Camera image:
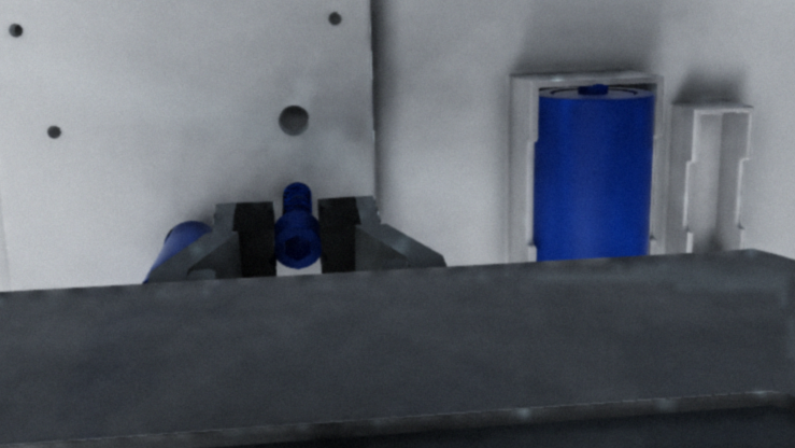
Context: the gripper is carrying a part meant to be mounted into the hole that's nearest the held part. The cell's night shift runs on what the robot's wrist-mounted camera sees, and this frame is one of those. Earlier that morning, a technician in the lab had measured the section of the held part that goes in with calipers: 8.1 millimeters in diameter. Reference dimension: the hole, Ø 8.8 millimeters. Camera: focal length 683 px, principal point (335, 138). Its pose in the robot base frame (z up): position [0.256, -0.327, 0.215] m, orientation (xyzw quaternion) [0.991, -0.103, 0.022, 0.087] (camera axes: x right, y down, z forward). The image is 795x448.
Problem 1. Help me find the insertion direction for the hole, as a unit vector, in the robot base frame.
[0.00, 0.00, -1.00]

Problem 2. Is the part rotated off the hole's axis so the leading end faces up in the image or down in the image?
Up

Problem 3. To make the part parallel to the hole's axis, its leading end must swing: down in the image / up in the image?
Down

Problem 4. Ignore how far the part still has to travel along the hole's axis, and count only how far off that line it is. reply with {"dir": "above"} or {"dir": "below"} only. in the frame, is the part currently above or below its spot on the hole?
{"dir": "below"}

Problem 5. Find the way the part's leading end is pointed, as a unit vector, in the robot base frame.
[0.05, 0.24, -0.97]

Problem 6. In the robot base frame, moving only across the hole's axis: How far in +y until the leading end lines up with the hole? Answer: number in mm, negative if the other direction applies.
19.5
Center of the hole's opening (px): (294, 120)
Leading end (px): (297, 193)
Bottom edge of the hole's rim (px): (294, 135)
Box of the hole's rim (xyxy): [279, 105, 309, 135]
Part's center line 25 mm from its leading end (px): (297, 241)
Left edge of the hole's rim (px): (278, 120)
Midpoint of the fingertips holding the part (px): (296, 220)
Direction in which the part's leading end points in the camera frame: [-0.06, -0.41, 0.91]

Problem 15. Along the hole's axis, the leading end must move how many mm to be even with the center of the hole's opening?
Can't tell exactly when looking along the axis: roughly 0 to 17 mm. A side view would help.
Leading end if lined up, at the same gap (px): (294, 125)
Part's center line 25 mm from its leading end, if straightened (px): (297, 218)
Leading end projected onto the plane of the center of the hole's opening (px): (296, 186)
